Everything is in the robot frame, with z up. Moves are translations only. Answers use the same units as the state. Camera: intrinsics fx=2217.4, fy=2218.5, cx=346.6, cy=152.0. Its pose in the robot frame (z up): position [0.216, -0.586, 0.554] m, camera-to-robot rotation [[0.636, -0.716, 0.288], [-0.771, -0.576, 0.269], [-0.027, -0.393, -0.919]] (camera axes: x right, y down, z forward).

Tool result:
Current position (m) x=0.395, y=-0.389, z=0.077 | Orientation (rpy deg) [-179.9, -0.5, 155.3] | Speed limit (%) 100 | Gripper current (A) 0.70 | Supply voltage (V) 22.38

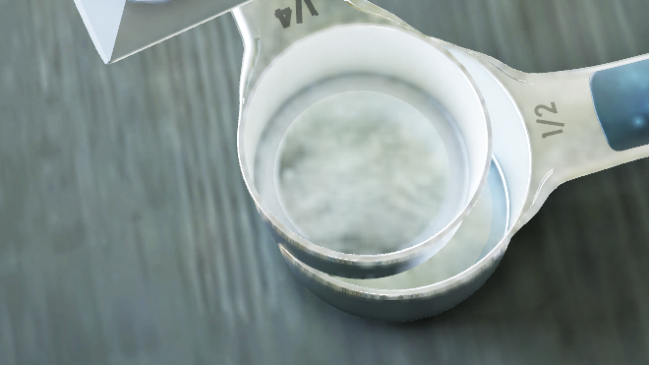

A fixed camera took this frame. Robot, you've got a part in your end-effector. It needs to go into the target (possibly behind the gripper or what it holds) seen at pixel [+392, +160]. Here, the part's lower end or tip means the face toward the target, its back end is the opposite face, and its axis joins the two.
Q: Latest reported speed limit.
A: 100%
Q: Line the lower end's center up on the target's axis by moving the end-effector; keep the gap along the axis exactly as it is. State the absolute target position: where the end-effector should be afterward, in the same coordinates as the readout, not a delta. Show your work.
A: Now at x=0.395, y=-0.389, z=0.077
Move by x=0.016, y=0.004, z=0.000
x: 0.395 + 0.016 = 0.411
y: -0.389 + 0.004 = -0.385
z: 0.077 + 0.000 = 0.077
=> x=0.411, y=-0.385, z=0.077
